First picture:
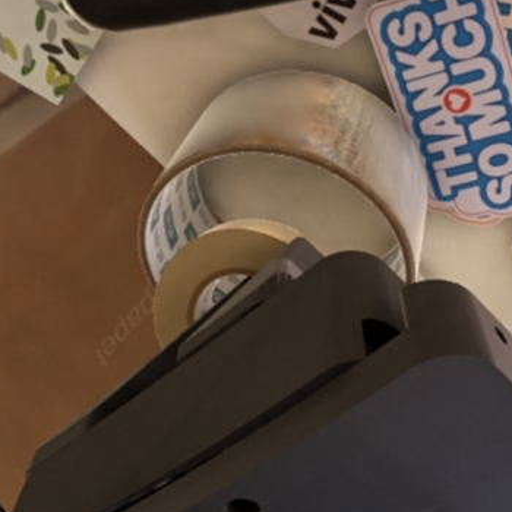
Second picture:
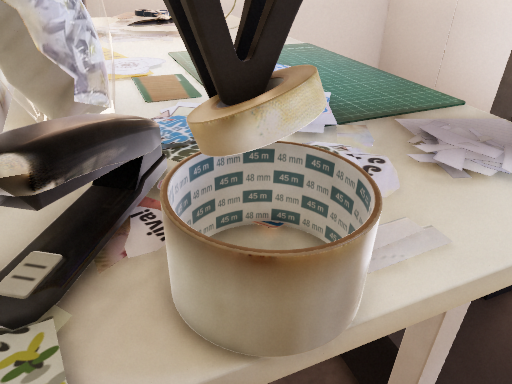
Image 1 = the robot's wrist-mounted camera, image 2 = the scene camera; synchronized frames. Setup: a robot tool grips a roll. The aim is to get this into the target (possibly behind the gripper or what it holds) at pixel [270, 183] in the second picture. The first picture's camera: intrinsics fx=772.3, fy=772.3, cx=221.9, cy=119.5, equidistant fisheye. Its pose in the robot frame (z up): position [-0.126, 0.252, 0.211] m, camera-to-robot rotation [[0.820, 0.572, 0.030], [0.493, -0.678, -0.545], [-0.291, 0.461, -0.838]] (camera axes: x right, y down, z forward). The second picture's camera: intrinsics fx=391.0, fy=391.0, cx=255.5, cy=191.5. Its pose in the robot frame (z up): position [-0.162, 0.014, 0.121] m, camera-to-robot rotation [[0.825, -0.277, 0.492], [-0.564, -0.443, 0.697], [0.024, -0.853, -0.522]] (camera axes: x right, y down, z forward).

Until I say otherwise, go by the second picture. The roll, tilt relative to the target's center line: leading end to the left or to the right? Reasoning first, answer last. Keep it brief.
Leading end at (262, 124)
10 mm back along its center line: (251, 98)
If it were straight, that would be at (263, 97)
The difference has a component of 11.3 px to the left
At about 2.94 px/mm, that's 11.3 / 2.94 = 3.8 mm
Its tail end leans asin(3.8 / 10) = 22° that way, so its leading end points to the right
Final answer: Right
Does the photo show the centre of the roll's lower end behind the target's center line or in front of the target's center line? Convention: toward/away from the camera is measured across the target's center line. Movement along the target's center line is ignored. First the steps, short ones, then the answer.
The second picture: leading end at (262, 124), target at (270, 183)
The first picture: leading end at (256, 308), target at (271, 269)
Let g be the gap along the axis, d the offset away from the second picture's camera, and s the offset to the right in the second picture
s ≈ -4.1 mm
In the second picture it looks 20.6 mm out along the axis: 0.86 g + 0.5 d + 0.01 s = 20.6
In the first picture it looks 10.6 mm out along the axis: 0.66 g - 0.45 d + 0.6 s = 10.6
Solving: g = 22.1 mm, d = 3.3 mm
Final answer: Behind
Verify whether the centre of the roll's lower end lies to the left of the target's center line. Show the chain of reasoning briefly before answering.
Leading end at (262, 124), target at (270, 183)
Gap along the axis ≈ 21.9 mm
Pushed straight in, it lands at (260, 179)
Its miss has a component of 10.8 px to the left
Scale that way ≈ 2.65 px/mm
Offset = 10.8 / 2.65 = 4.1 mm
Final answer: Yes
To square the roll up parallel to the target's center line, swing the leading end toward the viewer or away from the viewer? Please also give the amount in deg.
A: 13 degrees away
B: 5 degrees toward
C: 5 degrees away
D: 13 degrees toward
C
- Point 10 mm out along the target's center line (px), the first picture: (262, 292)
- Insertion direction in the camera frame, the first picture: [0.29, -0.46, 0.84]
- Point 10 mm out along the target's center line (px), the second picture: (272, 159)
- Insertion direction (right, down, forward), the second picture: [-0.02, 0.85, 0.52]
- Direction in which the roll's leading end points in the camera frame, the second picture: [0.36, 0.84, 0.41]
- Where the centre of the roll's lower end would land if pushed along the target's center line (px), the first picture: (277, 256)
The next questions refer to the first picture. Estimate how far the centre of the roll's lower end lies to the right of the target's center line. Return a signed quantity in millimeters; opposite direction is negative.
0.3
